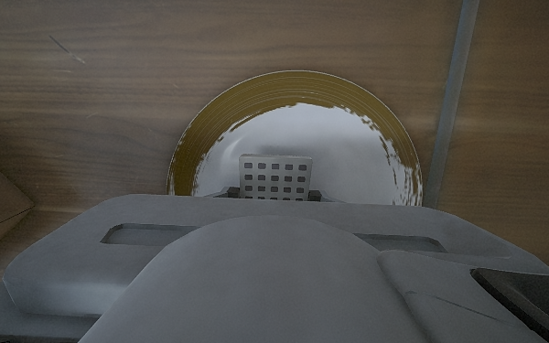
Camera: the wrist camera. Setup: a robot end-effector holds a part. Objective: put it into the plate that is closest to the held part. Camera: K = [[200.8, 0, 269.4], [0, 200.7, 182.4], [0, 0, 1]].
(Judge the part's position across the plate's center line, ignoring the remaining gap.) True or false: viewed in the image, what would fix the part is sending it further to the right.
True
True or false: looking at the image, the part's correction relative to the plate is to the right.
True
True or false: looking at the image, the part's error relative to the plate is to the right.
False
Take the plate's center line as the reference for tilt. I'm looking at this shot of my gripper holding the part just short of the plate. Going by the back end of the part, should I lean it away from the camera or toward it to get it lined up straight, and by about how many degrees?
Toward the camera, 13°
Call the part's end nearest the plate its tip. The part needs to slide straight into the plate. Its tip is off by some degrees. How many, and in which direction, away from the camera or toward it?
13 degrees, toward the camera.
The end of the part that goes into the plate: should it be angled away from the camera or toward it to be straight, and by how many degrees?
Away from the camera, 13°
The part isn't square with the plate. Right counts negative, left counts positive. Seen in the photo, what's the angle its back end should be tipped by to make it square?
-3°
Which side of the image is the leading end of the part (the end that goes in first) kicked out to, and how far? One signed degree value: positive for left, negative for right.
-3°
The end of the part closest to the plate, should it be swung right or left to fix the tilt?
It should be swung left.
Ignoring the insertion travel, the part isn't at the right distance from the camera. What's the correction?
Move it farther from the camera.
